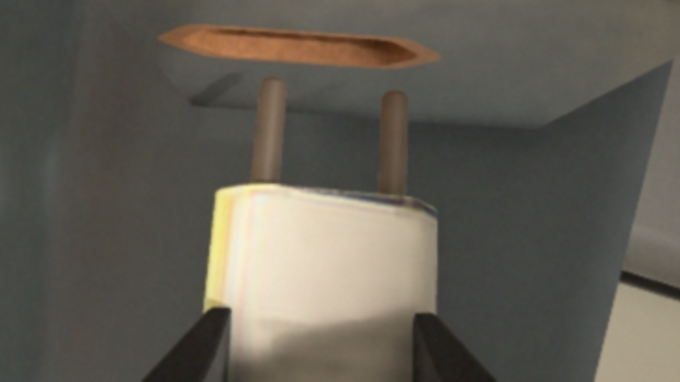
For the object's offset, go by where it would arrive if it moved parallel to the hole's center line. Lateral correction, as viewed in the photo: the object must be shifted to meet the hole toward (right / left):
Left
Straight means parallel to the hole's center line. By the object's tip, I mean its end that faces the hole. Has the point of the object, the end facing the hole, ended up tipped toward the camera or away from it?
Away from it
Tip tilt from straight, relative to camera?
10.2° away from the camera.
